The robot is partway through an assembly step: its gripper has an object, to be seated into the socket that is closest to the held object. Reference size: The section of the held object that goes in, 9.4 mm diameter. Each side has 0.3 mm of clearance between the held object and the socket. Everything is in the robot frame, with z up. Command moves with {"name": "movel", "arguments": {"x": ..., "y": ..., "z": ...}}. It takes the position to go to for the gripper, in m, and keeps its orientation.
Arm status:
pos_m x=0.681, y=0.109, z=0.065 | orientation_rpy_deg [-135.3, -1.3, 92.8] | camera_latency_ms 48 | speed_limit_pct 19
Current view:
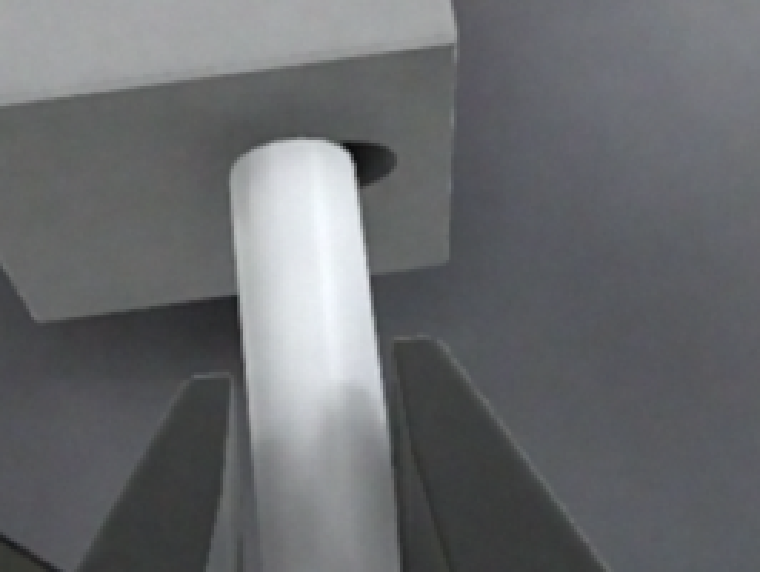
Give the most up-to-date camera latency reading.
48 ms
